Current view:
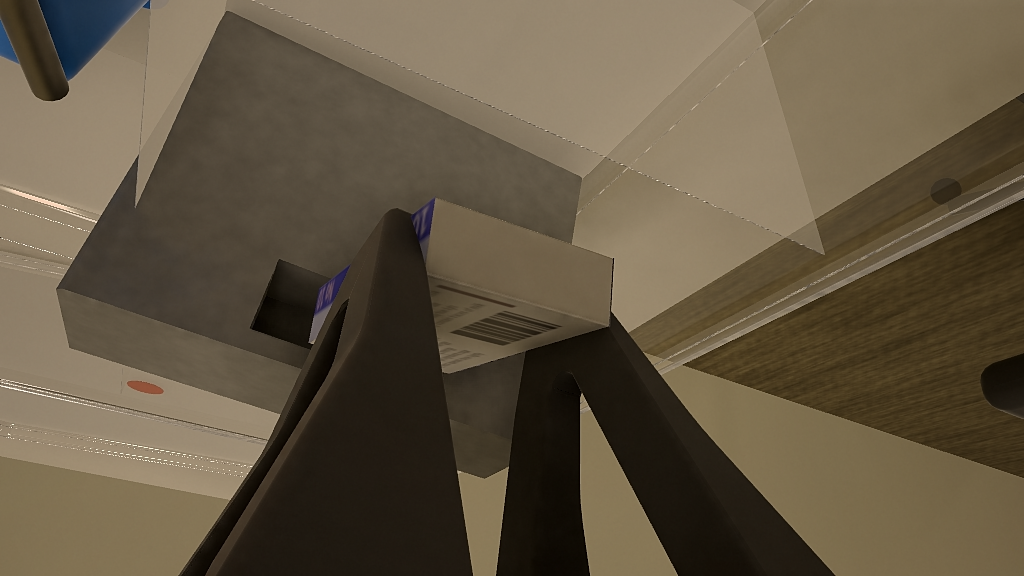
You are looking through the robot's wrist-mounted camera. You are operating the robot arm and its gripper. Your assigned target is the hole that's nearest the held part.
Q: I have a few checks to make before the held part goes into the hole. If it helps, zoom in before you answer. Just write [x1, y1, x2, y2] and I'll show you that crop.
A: [150, 80, 570, 500]
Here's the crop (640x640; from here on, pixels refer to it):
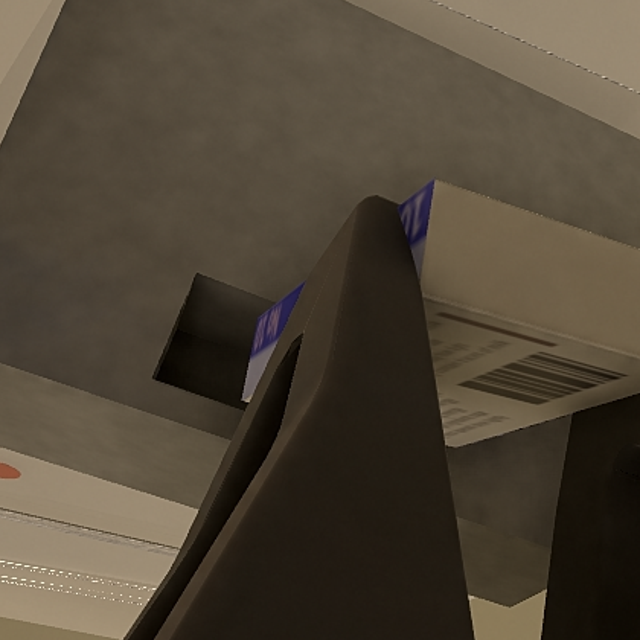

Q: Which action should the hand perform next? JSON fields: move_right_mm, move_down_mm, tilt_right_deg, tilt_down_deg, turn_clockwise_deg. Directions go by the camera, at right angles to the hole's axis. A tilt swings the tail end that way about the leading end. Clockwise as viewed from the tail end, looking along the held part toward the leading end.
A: {"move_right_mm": -6.8, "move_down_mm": -2.2, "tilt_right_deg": -6, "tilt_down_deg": -10, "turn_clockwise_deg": 10}

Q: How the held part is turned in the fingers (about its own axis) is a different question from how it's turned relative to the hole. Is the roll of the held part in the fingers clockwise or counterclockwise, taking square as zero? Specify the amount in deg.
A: 4 degrees counterclockwise

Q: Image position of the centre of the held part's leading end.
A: (361, 385)

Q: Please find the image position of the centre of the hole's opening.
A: (305, 371)

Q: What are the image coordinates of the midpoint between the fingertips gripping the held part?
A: (498, 291)

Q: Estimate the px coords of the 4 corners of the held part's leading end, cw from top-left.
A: (257, 318), (467, 371), (457, 448), (241, 401)

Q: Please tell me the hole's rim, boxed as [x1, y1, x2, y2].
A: [151, 272, 440, 469]

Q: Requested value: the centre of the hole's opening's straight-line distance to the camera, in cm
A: 14.7 cm

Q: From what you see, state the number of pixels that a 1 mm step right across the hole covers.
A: 7.5

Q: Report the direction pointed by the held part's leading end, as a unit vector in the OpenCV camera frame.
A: [-0.52, 0.23, 0.82]

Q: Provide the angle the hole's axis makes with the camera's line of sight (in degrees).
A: 26

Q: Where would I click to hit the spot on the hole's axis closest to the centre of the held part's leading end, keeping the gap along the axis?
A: (311, 361)

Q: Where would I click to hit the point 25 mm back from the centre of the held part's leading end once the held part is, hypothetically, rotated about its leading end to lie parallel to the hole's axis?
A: (423, 305)

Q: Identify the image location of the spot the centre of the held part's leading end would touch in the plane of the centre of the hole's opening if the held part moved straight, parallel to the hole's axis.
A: (354, 395)

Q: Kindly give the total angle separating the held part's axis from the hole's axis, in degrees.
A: 12
